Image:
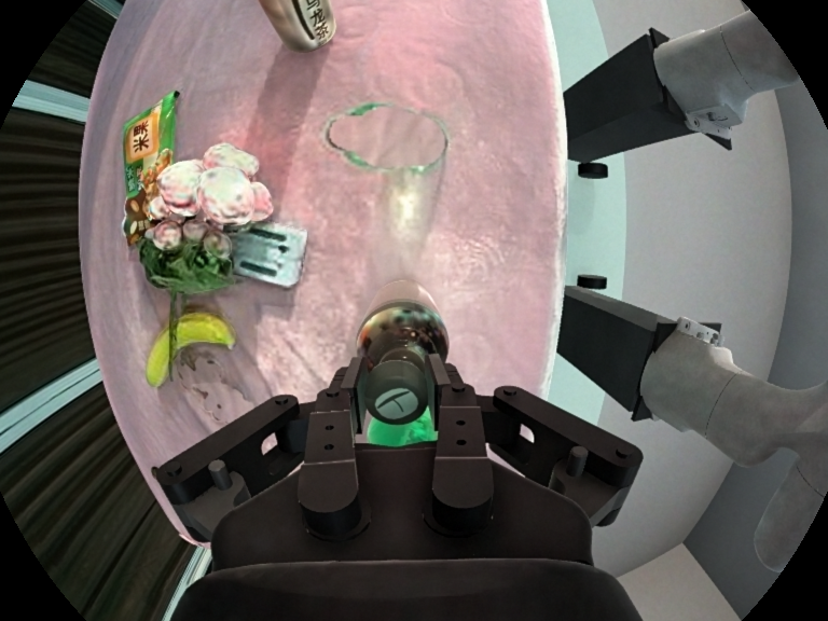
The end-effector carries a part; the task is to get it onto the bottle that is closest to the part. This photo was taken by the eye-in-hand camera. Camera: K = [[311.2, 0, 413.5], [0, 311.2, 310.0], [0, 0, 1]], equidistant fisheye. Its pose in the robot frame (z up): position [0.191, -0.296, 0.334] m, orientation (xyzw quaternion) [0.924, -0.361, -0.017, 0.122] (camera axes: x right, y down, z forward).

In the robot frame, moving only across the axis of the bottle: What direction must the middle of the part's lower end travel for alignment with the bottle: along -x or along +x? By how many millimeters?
0.2 mm +x

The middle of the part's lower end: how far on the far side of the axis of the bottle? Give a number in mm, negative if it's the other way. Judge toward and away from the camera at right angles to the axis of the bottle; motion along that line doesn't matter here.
-3.0

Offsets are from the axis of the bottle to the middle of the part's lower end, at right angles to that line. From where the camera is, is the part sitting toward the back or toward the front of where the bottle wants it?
front

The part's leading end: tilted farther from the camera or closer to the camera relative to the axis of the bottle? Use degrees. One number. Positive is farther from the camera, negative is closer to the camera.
-9

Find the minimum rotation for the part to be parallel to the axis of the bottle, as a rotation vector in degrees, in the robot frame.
[-7, 6, 0]

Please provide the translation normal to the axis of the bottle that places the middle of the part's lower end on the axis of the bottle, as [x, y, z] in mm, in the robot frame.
[0.2, -4.2, 0.0]
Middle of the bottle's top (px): (402, 377)
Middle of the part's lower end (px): (396, 384)
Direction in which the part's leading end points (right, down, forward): [-0.06, -0.38, 0.92]
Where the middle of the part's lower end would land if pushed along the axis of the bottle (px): (396, 372)
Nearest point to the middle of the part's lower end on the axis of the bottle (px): (402, 389)
